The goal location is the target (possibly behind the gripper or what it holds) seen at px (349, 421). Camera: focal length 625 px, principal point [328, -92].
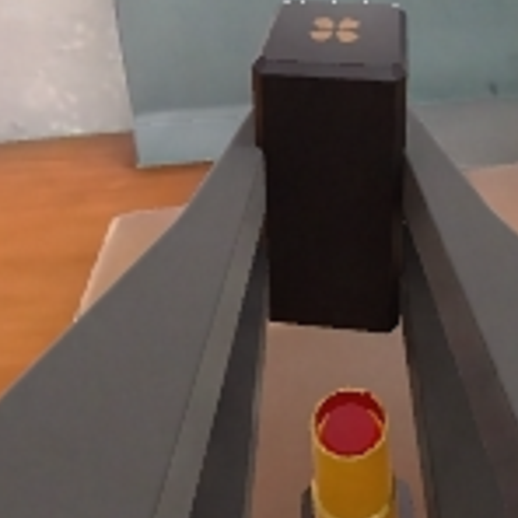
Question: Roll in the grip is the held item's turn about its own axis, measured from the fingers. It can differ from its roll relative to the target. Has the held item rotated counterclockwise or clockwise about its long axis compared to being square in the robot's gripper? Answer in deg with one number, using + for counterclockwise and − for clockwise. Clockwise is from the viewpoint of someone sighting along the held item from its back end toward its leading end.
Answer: -7

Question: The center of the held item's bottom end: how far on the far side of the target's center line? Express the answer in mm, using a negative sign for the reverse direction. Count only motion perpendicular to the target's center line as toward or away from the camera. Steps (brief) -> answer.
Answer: Leading end at [336, 269], target at [349, 421]
Gap along the axis ≈ 28.6 mm
Pushed straight on, it lands at [348, 424]
Its miss has a component of 2.8 px towards the camera
Scale that way ≈ 5.52 px/mm
Offset = 2.8 / 5.52 = 0.5 mm
Answer: -0.5

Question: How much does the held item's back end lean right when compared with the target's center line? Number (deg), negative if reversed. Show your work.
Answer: Leading end at [336, 269]
30 mm back along its center line: [335, 112]
If it were straight, that would be at [322, 95]
The difference has a component of 11.7 px right
At about 6.5 px/mm, that's 11.7 / 6.5 = 1.8 mm
Its back end leans asin(1.8 / 30) = 3° that way, so its leading end points left
Answer: 3

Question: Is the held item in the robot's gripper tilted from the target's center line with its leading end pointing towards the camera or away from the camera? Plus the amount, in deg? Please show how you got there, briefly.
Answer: If it were straight, the held item would be seen about 53° from end-on
It's seen about 43° from end-on
Its back end leans 53 - 43 = 10° towards the camera, so its leading end points away from the camera
Answer: Away, 10°
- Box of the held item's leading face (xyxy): [260, 216, 399, 335]
